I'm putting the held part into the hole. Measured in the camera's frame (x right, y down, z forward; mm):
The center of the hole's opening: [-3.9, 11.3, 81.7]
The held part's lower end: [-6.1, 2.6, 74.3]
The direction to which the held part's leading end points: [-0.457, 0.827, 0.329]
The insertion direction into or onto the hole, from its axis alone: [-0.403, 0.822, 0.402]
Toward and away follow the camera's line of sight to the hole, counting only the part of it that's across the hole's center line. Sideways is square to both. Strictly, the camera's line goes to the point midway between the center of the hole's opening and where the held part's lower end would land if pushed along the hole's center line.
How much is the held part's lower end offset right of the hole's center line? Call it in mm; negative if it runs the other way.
-6
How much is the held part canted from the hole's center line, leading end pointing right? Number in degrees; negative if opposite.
-2.7
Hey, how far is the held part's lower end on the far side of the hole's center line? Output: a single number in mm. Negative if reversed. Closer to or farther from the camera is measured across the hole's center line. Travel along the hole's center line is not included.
-4
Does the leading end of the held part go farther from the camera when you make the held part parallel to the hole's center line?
Yes
